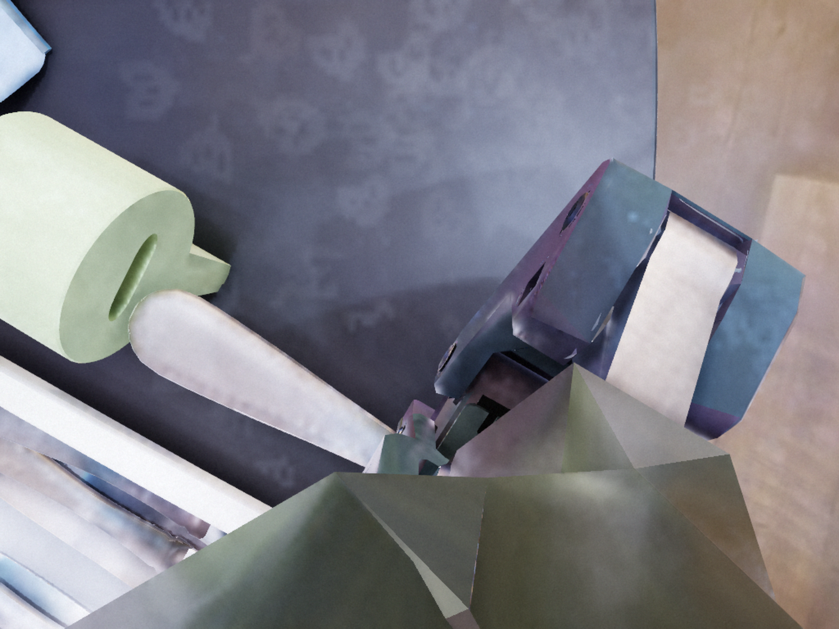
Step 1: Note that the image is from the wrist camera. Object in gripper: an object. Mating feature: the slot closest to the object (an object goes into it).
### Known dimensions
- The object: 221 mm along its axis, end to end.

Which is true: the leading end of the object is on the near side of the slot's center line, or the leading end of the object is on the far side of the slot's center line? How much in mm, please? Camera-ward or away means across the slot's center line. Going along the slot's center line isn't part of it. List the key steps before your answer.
Leading end at [133, 310], slot at [133, 277]
Gap along the axis ≈ 2.1 mm
Pushed straight in, it lands at [126, 305]
Its miss has a component of 9.7 px to the far side
Scale that way ≈ 1.97 px/mm
Offset = 9.7 / 1.97 = 4.9 mm
Final answer: 4.9 mm to the far side

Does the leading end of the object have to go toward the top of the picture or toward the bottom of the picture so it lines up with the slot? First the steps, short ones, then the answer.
Leading end at [133, 310], slot at [133, 277]
Gap along the axis ≈ 2.1 mm
Pushed straight in, it lands at [126, 305]
Its miss has a component of 27.7 px toward the bottom of the picture
Scale that way ≈ 4.33 px/mm
Offset = 27.7 / 4.33 = 6.4 mm
Final answer: Up

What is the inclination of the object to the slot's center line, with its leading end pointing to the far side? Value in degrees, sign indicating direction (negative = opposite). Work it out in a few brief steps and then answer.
If it were straight, the object would be seen about 65° from end-on
It's seen about 74° from end-on
Its rear end leans 74 - 65 = 9° to the far side, so its leading end points to the near side
Final answer: -9

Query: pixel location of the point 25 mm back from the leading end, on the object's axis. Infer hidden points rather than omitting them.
[226, 362]

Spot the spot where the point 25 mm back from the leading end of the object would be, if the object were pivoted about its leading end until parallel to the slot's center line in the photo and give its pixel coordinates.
[222, 361]

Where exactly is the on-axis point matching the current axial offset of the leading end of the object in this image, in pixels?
[140, 282]
